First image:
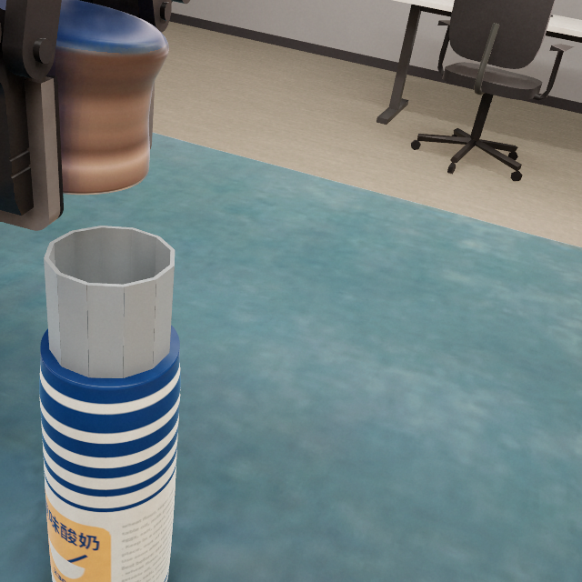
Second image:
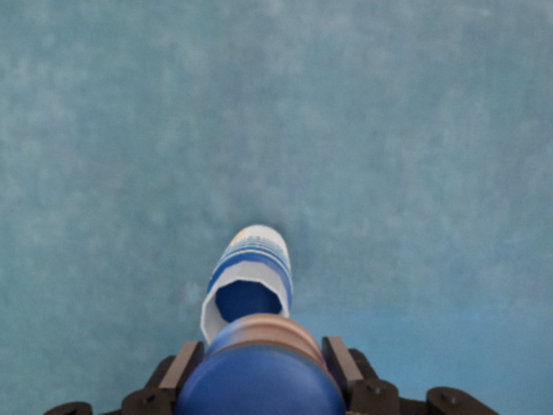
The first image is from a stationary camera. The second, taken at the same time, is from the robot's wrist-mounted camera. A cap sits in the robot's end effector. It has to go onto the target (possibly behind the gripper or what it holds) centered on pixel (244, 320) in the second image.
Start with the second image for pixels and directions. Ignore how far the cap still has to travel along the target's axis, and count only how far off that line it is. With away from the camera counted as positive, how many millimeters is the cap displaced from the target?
8.2 mm
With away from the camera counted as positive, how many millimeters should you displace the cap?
-8.2 mm
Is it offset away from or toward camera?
Away
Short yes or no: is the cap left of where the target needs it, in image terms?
No
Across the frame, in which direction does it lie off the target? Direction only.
right
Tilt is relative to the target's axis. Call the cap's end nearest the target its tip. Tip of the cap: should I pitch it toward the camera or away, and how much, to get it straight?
Toward, 4.8°
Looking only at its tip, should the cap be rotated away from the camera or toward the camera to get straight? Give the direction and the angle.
Toward the camera, 4.8°
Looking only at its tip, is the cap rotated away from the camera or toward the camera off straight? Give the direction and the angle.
Away from the camera, 4.8°
